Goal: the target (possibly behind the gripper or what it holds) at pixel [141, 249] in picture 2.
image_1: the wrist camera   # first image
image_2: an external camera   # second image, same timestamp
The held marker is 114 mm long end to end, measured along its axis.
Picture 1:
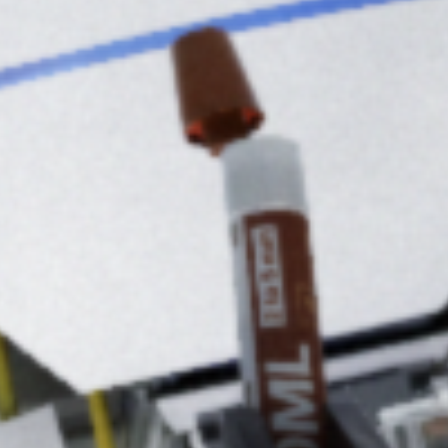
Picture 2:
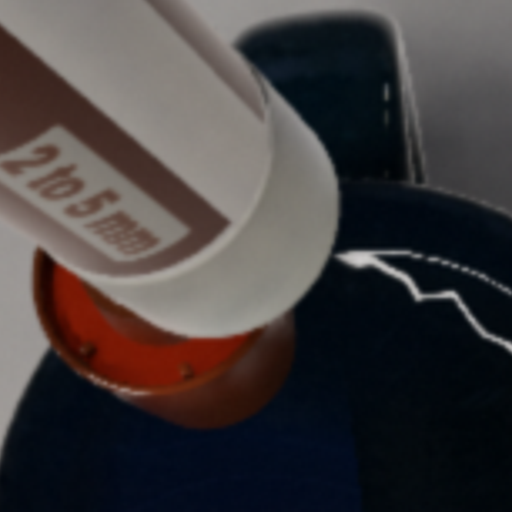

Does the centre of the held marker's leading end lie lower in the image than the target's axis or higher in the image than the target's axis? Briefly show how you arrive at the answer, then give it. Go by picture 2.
Leading end at (220, 216), target at (141, 249)
Gap along the axis ≈ 2.3 mm
Pushed straight on, it lands at (225, 225)
Its miss has a component of 20.7 px up in the image
Scale that way ≈ 13.35 px/mm
Offset = 20.7 / 13.35 = 1.6 mm
Final answer: higher

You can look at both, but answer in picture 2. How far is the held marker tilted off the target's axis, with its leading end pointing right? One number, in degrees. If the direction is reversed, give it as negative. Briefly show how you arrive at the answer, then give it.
Leading end at (220, 216)
30 mm back along its center line: (53, 75)
If it were straight, that would be at (131, 60)
The difference has a component of 79.0 px left
At about 17.11 px/mm, that's 79.0 / 17.11 = 4.6 mm
Its rear end leans asin(4.6 / 30) = 9° that way, so its leading end points right
Final answer: 9

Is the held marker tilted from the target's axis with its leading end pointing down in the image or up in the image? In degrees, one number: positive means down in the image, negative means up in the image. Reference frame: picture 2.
-1
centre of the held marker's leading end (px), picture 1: (260, 151)
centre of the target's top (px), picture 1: (230, 149)
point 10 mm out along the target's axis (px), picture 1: (241, 190)
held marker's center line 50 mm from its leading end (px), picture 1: (283, 377)
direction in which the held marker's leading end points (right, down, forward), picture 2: [0.26, 0.30, 0.92]
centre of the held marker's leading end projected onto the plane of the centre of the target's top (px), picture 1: (257, 142)
